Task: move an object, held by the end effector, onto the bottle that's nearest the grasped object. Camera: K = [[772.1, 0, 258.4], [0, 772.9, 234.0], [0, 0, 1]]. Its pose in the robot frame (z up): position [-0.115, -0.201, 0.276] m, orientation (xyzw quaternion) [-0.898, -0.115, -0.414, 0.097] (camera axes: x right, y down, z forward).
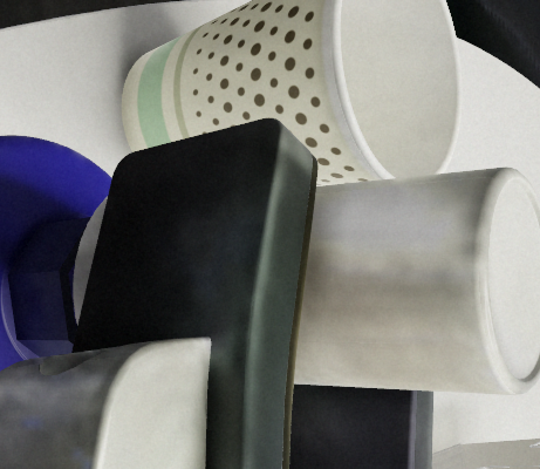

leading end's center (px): [157, 288]
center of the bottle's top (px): [128, 291]
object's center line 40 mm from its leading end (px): [452, 280]
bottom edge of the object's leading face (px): [161, 401]
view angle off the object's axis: 46.4°
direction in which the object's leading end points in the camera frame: [-0.81, 0.06, 0.59]
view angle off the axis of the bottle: 40.4°
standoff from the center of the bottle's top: 8.3 mm
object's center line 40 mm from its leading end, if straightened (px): [440, 274]
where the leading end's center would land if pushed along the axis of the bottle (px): [116, 291]

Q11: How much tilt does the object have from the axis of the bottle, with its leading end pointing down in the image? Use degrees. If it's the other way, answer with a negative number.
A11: -1.0

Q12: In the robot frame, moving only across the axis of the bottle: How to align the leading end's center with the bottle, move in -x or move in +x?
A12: +x

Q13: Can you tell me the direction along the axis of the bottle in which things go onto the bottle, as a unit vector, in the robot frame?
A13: [0.00, 0.00, -1.00]

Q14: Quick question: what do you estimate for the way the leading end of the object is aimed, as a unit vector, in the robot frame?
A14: [-0.07, 0.00, -1.00]

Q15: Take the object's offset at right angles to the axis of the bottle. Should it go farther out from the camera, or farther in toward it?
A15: Farther out from the camera, 2.0 mm.

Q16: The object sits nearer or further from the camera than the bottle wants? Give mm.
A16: Nearer, 2.0 mm.

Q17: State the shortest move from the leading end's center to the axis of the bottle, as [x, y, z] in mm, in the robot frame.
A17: [2.0, 0.4, 0.0]

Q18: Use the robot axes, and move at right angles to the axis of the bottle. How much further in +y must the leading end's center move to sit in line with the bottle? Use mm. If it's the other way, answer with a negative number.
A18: 0.4

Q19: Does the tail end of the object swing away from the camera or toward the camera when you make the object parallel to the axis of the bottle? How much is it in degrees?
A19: toward, 3.8°

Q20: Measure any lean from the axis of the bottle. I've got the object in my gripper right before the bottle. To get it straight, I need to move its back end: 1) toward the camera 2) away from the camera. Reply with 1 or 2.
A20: 1
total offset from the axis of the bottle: 2.1 mm
